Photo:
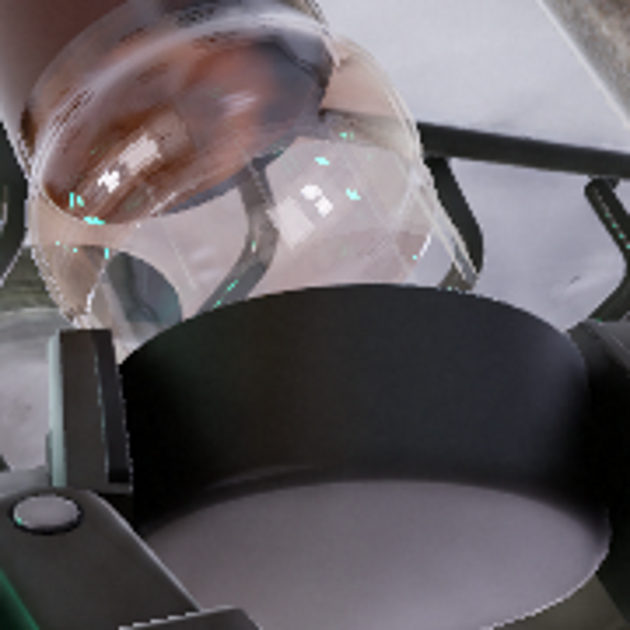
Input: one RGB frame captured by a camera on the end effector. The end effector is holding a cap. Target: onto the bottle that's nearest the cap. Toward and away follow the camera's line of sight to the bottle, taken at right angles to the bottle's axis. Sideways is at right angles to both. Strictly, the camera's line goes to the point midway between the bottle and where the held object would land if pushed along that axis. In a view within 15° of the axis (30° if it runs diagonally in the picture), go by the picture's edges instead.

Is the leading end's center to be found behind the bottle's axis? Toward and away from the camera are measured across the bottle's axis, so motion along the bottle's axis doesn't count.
no
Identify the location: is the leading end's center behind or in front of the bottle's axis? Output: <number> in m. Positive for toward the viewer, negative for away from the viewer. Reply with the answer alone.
0.0092
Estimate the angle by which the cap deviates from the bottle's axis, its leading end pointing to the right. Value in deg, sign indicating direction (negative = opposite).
20
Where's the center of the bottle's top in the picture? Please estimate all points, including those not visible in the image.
[301, 349]
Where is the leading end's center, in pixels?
[340, 402]
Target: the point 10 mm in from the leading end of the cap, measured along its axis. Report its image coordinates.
[347, 490]
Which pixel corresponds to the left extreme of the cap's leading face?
[114, 435]
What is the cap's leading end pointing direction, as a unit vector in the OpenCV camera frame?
[0.00, -0.87, 0.50]
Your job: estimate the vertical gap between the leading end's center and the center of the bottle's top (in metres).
0.0132 m
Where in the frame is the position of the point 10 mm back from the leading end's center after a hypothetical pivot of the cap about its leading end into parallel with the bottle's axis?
[380, 480]
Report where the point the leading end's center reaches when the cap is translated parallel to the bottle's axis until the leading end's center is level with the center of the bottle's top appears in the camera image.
[291, 306]
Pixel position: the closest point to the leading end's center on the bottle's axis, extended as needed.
[348, 442]
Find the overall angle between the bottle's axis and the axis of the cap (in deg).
20 deg
